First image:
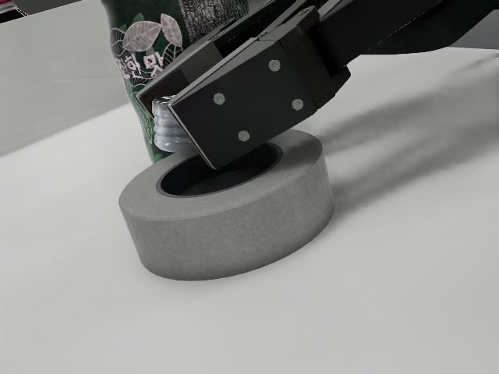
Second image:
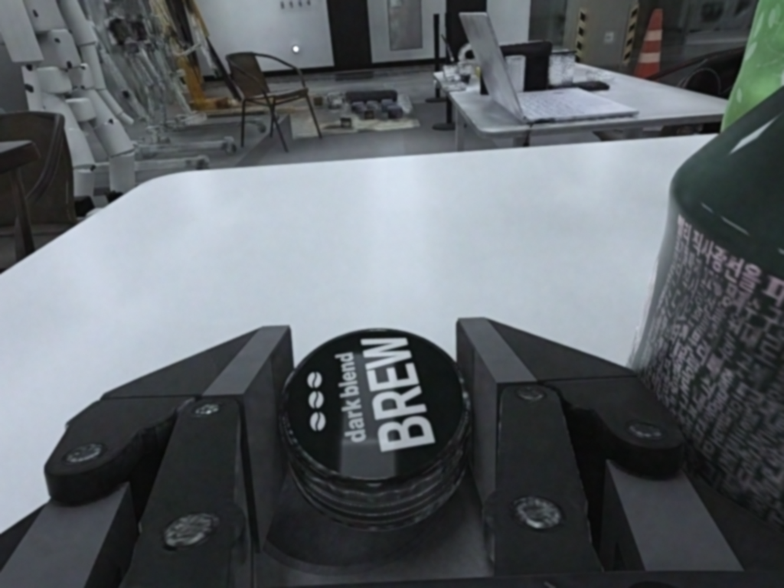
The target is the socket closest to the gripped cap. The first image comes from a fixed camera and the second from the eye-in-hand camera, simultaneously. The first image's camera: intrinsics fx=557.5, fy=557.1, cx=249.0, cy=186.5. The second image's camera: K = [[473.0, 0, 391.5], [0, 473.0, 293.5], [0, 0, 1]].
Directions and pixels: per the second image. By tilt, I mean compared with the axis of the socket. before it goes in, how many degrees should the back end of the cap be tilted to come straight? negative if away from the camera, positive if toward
-13°
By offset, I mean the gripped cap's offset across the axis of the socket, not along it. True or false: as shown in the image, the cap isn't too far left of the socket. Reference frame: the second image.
True
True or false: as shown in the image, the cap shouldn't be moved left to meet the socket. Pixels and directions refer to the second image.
False
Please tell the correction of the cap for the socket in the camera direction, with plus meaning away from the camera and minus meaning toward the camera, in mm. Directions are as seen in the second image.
+1.6 mm
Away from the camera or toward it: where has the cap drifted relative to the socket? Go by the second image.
Toward it
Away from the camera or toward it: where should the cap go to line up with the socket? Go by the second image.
Away from it
